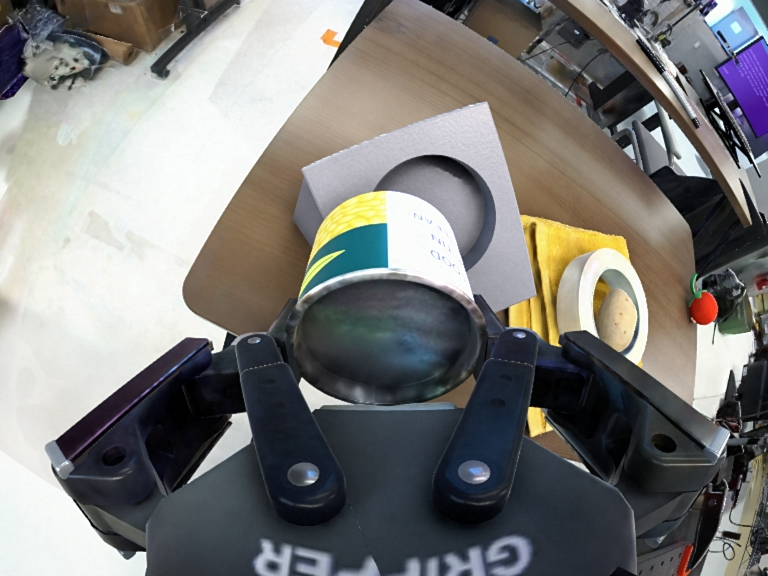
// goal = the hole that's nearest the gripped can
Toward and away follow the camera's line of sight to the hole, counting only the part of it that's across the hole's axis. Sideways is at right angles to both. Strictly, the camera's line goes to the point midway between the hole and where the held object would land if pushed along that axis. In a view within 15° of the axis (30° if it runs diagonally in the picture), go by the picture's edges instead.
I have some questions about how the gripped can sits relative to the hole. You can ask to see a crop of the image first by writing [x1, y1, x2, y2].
[170, 20, 550, 400]
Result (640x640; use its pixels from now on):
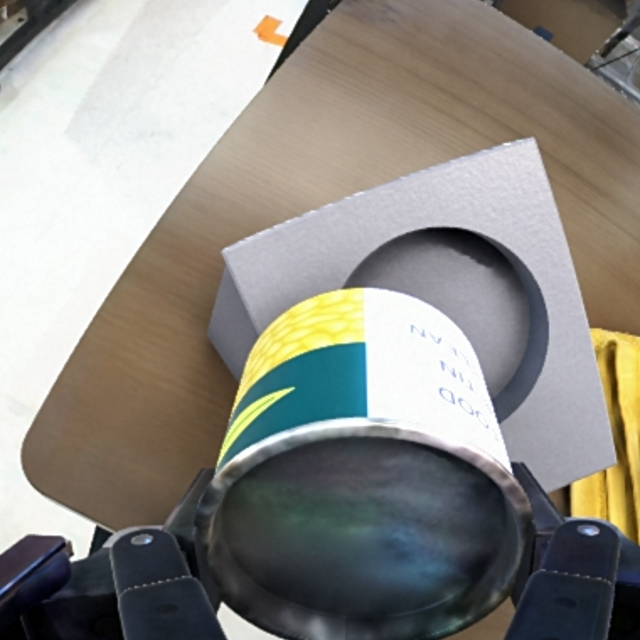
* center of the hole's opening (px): (443, 340)
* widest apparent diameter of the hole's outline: 223 px
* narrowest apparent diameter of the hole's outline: 213 px
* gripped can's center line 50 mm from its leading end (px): (363, 540)
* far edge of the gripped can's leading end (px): (413, 477)
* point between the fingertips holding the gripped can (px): (363, 496)
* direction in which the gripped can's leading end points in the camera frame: [0.00, -0.63, 0.78]
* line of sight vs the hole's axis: 18 degrees
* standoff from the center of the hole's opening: 12.7 mm
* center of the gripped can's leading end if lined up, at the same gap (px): (453, 351)
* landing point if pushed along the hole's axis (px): (358, 383)
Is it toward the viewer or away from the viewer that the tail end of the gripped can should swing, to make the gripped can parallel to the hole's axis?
toward
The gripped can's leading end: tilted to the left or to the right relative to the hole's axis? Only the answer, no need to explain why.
right
